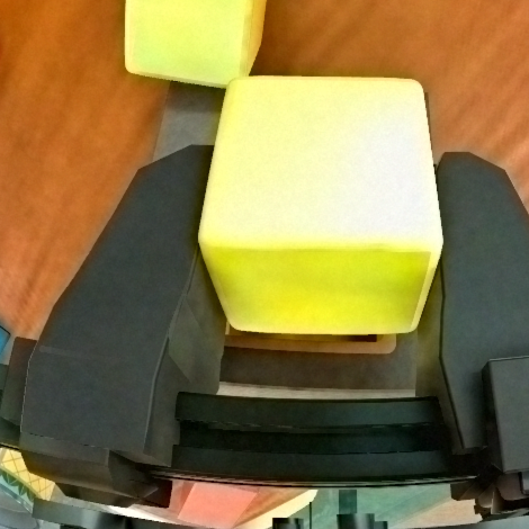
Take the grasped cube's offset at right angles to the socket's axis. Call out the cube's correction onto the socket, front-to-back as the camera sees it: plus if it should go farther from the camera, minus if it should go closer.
+6.3 mm

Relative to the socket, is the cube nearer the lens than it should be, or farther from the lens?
Nearer

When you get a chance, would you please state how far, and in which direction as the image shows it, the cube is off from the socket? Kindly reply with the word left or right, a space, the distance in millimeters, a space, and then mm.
right 4.3 mm

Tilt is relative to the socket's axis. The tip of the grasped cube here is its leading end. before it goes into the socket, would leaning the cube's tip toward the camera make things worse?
yes

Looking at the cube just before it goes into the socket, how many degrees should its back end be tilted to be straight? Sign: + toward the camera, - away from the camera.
+8°
